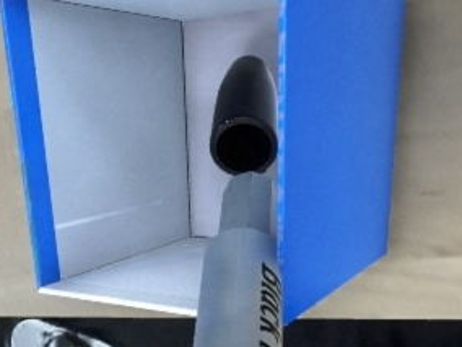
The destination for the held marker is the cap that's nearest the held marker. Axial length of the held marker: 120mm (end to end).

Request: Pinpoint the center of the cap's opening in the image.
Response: [243, 148]

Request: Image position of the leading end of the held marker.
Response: [250, 194]

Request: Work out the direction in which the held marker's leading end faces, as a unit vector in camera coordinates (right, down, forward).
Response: [0.08, -0.76, 0.64]

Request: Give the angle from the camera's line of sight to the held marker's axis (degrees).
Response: 37

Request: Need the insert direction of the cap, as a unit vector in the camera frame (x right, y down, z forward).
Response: [0.08, -0.76, 0.64]

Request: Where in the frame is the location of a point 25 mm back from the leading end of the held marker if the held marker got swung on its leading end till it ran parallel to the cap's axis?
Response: [247, 250]

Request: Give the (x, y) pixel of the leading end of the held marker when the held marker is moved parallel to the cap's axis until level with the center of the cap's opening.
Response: [252, 150]

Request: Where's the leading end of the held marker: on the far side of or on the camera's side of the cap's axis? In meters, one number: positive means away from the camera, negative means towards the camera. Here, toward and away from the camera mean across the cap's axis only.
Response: 0.0006
